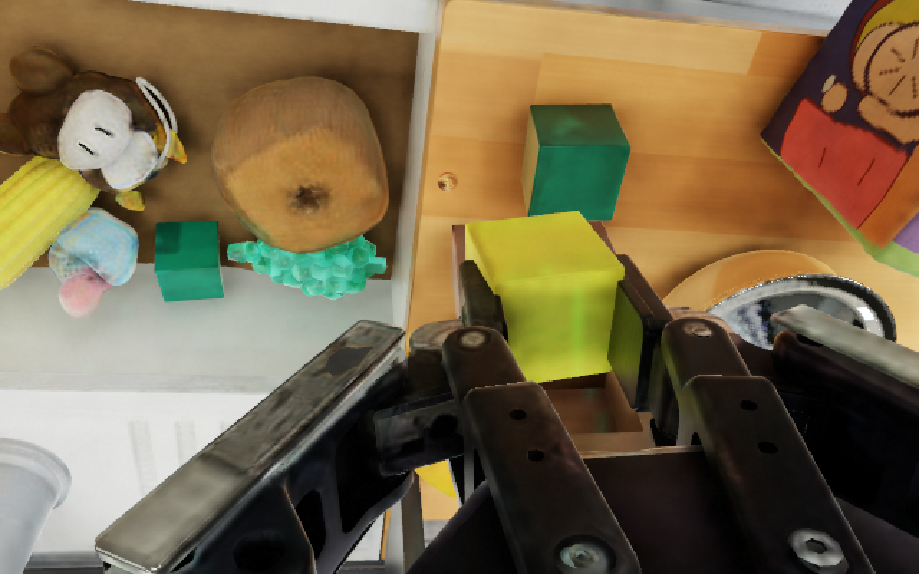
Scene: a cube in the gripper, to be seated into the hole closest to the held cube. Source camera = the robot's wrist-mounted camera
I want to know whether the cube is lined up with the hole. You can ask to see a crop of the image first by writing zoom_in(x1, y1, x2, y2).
zoom_in(390, 160, 720, 490)
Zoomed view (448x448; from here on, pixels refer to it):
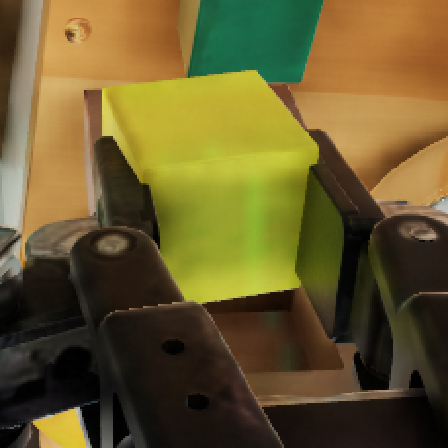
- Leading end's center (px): [197, 252]
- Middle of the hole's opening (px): [234, 308]
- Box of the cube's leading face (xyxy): [102, 199, 302, 314]
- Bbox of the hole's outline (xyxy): [137, 250, 345, 377]
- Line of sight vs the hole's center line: 48°
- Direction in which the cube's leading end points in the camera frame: [0.02, 0.84, 0.54]
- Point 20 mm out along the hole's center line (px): [243, 227]
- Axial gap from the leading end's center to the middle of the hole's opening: 13.2 mm
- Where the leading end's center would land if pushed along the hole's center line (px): [192, 304]
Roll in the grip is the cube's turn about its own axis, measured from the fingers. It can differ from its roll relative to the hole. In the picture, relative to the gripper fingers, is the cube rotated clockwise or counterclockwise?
It's rotated counterclockwise.
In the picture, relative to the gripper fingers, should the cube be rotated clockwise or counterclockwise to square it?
It should be rotated clockwise.
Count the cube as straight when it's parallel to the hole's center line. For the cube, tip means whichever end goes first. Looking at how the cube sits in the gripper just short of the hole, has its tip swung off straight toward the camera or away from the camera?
Its tip has swung 2° toward the camera.
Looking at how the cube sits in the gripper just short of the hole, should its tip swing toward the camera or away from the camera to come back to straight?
Its tip should swing 2° away from the camera.
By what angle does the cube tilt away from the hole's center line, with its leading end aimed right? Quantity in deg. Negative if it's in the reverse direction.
1
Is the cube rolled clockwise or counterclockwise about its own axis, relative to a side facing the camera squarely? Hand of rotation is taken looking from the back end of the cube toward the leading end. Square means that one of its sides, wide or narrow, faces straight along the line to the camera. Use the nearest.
Counterclockwise
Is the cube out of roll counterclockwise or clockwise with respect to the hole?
Counterclockwise
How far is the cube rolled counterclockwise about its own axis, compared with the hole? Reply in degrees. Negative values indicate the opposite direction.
9
